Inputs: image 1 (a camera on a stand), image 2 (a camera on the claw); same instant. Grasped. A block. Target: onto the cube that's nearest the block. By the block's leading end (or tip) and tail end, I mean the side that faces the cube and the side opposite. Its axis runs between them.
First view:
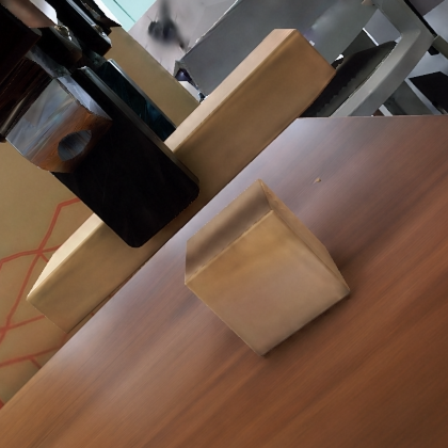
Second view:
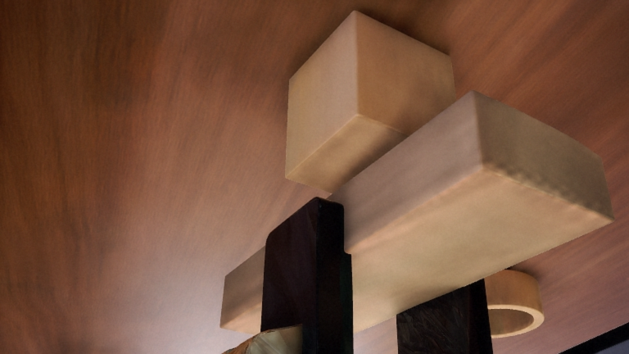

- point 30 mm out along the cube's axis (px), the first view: (143, 148)
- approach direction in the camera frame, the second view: [0.02, -0.85, 0.52]
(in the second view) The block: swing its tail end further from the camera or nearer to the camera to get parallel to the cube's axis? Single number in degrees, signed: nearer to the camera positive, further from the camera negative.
+1
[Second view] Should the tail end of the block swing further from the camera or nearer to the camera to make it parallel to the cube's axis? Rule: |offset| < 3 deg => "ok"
ok
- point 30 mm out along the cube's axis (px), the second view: (376, 299)
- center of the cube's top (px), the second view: (371, 169)
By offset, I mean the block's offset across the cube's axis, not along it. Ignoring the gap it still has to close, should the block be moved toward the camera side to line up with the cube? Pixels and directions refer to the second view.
Yes
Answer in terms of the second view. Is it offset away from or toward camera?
Away
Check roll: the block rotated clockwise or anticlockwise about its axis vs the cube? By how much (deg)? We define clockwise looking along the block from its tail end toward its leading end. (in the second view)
1 deg anticlockwise
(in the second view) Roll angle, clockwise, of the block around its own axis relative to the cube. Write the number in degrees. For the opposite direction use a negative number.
-1
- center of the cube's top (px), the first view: (223, 227)
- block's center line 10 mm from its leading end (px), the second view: (377, 264)
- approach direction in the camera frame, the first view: [0.72, 0.68, 0.16]
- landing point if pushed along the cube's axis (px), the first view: (218, 234)
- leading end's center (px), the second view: (376, 220)
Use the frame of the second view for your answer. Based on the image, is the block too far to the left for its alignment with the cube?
No
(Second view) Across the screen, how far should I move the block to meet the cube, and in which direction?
1 mm to the left
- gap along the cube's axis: 11 mm
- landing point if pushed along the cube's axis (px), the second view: (374, 175)
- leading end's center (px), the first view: (188, 204)
